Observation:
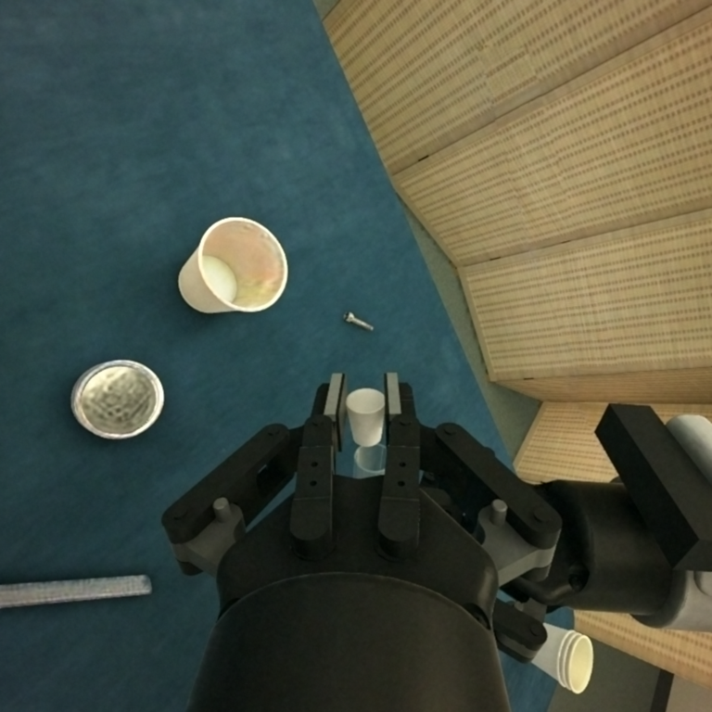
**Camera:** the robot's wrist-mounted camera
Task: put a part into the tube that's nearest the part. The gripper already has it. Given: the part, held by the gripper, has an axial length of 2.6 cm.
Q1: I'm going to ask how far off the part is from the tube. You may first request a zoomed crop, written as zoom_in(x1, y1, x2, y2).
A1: zoom_in(300, 370, 430, 500)
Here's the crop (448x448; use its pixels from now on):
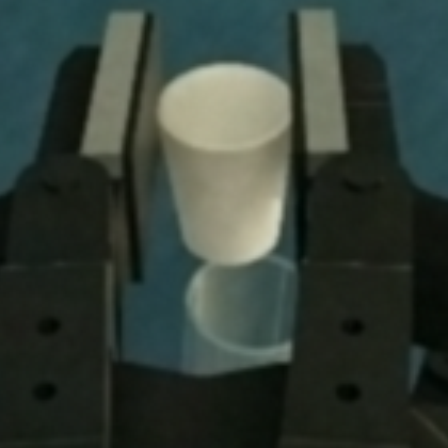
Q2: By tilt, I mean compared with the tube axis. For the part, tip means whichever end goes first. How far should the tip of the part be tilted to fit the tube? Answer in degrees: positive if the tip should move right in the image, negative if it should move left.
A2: -5.4°
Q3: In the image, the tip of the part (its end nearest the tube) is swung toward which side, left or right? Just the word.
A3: right
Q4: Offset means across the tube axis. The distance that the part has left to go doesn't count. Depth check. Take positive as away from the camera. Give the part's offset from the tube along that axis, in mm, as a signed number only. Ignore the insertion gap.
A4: +7.8
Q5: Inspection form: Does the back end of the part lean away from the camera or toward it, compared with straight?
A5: The back end leans 2.3° away from the camera.
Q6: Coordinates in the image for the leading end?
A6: (230, 233)
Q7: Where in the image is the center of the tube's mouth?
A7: (253, 298)
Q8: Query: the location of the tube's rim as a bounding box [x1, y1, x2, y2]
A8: [193, 254, 312, 345]
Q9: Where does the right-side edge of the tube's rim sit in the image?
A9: (312, 305)
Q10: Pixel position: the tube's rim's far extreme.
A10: (257, 254)
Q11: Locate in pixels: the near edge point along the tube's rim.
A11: (249, 345)
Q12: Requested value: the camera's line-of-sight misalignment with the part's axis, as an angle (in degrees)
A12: 46.6
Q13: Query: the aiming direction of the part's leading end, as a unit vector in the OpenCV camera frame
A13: [0.04, 0.84, 0.54]
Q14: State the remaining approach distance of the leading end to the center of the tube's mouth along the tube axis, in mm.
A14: 5.8 mm
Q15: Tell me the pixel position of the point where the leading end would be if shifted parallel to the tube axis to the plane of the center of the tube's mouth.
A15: (228, 258)
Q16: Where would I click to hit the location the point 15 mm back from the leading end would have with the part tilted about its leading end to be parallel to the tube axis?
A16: (236, 164)
